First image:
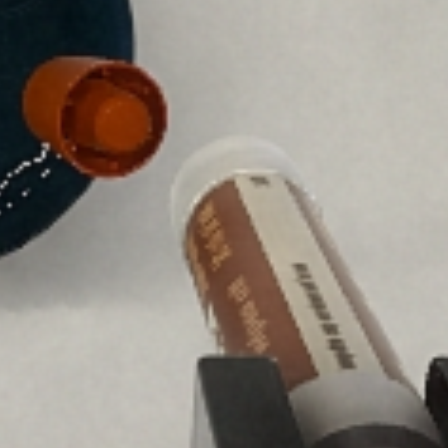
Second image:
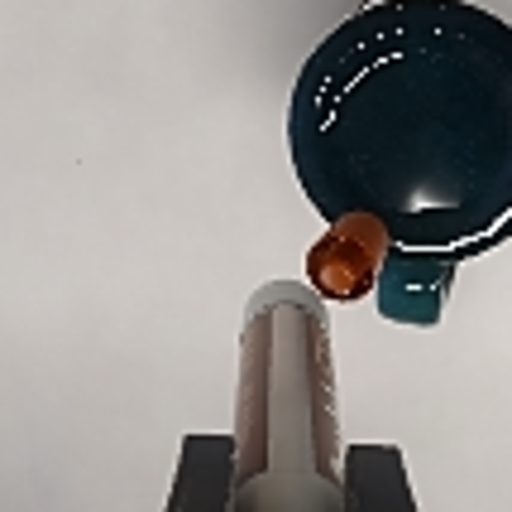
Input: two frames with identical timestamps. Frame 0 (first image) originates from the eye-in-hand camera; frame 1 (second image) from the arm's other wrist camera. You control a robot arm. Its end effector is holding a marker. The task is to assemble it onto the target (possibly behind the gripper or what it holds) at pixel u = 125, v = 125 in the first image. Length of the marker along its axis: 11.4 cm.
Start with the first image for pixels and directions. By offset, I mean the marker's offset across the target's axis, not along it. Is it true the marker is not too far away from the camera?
No
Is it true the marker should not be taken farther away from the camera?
Yes
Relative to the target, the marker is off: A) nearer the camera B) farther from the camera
B
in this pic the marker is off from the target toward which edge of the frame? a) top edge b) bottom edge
b
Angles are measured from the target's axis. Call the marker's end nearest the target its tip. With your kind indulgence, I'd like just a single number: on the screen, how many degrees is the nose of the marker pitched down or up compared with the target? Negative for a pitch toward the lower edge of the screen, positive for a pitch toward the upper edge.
+12°
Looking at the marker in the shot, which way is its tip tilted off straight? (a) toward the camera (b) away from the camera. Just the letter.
b
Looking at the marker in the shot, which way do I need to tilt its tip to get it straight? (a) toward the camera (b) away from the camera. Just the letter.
a
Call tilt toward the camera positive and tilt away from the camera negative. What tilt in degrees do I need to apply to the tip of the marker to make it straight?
+13°
